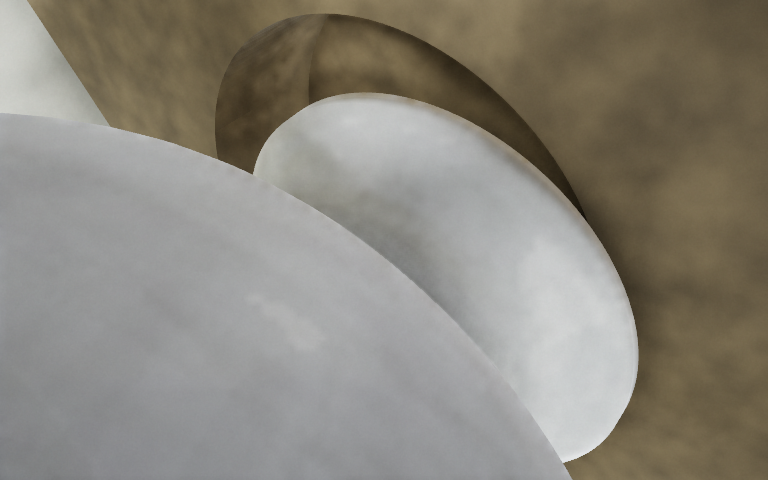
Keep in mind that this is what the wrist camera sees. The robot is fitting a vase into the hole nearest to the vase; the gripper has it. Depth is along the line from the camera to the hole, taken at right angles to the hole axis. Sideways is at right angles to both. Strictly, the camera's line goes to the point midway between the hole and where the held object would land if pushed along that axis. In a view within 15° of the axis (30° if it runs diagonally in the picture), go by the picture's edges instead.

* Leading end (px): (423, 293)
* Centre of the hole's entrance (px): (380, 245)
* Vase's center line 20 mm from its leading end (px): (302, 428)
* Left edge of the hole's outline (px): (219, 85)
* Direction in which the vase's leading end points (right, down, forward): [0.57, -0.55, 0.61]
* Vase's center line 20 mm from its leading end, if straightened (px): (301, 427)
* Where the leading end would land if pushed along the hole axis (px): (468, 244)
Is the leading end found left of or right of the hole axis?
Right
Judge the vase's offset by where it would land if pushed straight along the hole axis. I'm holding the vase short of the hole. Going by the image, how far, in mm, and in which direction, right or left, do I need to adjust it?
7.6 mm, left
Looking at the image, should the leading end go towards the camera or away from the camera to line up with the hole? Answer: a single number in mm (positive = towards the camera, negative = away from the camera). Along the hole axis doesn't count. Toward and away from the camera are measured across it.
-12.0
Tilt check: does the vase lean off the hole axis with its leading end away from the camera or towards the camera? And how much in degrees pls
0.0°
